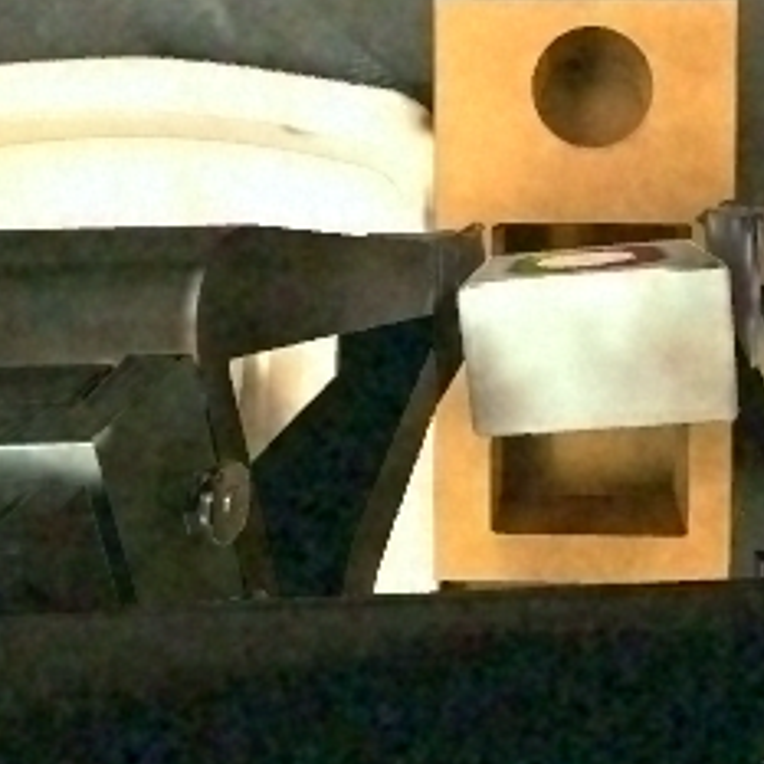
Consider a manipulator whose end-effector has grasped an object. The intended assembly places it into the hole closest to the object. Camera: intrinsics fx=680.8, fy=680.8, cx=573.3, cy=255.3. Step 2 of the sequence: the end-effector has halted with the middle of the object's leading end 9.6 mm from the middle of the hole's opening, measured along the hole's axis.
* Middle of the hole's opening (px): (590, 283)
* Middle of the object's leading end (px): (593, 302)
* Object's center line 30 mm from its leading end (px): (594, 343)
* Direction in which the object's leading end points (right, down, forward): [0.02, -0.13, 0.99]
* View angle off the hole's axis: 4 deg
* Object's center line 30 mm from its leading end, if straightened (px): (597, 322)
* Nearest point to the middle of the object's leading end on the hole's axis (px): (591, 286)
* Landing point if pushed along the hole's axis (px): (593, 297)
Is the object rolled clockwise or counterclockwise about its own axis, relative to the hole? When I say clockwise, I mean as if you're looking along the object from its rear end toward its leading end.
Counterclockwise
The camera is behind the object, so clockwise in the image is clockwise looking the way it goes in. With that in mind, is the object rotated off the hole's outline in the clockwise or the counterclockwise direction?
It's rotated off in the counterclockwise direction.
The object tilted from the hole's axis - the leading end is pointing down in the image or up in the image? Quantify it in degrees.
Up, 6 deg
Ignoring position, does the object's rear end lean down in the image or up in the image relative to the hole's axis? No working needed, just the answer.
Down
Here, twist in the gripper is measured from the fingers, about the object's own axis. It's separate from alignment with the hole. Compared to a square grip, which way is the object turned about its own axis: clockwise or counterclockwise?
Counterclockwise
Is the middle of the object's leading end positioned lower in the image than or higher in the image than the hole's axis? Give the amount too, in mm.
Lower, 3 mm
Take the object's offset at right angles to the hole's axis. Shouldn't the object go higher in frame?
Yes
